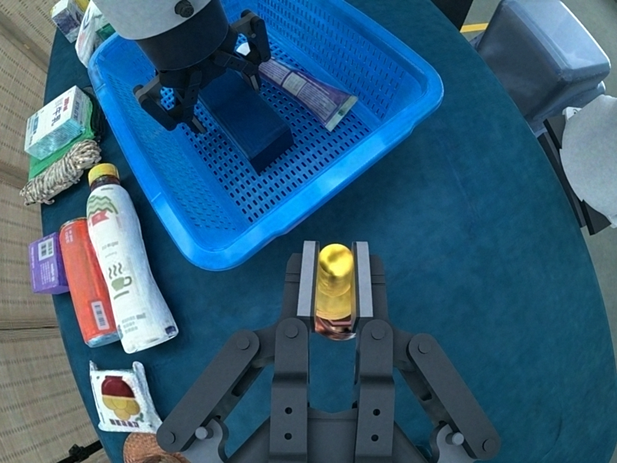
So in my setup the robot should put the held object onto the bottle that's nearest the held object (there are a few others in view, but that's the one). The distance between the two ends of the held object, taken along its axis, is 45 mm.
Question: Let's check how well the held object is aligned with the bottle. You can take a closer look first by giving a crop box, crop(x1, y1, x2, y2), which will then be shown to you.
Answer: crop(270, 230, 400, 360)
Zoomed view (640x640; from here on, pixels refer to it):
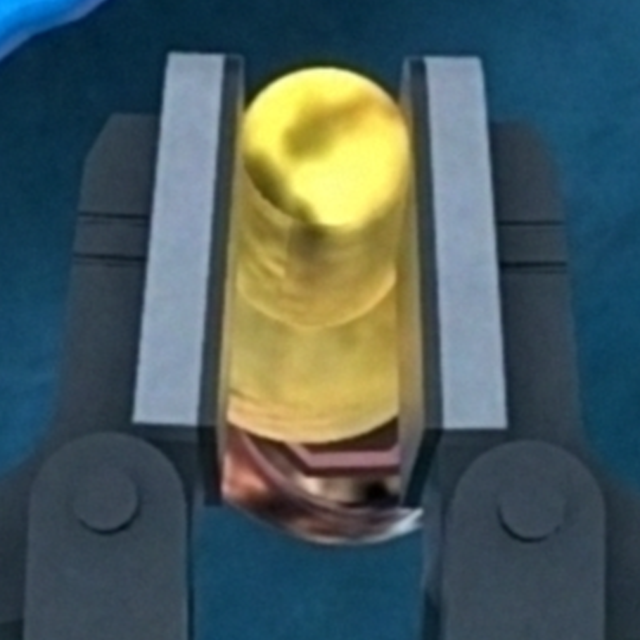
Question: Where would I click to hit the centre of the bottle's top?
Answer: (351, 364)
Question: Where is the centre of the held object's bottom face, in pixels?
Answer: (307, 297)
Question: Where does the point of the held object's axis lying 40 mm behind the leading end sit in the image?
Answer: (322, 166)
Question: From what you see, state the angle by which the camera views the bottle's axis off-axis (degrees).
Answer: 3°
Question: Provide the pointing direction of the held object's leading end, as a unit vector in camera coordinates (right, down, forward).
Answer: [0.03, 0.48, 0.88]
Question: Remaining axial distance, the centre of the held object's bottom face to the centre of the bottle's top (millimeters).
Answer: Hard to tell from nearly end-on: probably 0 to 19 mm. A look from the side would settle it.
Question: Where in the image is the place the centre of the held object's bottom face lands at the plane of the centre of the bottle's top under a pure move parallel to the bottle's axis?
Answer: (307, 297)
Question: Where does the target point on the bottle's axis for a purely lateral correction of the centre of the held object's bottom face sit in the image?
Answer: (353, 367)
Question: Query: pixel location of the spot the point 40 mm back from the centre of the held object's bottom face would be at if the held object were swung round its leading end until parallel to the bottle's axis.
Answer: (308, 299)
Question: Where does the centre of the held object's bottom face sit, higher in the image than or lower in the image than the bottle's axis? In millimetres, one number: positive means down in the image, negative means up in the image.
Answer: -8.2
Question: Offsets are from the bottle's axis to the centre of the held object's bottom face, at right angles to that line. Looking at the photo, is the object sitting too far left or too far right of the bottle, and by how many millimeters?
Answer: Too far left, 5.4 mm
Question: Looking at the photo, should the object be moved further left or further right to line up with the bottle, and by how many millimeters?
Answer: Further right, 5.4 mm
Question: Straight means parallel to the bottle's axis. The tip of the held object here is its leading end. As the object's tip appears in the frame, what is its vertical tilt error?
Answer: Tip tilted down
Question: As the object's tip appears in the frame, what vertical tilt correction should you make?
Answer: Tip tilted up
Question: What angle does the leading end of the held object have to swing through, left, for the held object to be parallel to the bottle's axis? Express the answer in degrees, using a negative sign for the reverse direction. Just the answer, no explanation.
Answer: -2
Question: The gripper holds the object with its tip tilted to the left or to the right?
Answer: The tip is tilted to the left.
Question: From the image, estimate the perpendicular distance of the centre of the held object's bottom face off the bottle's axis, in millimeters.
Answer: 9.8 mm
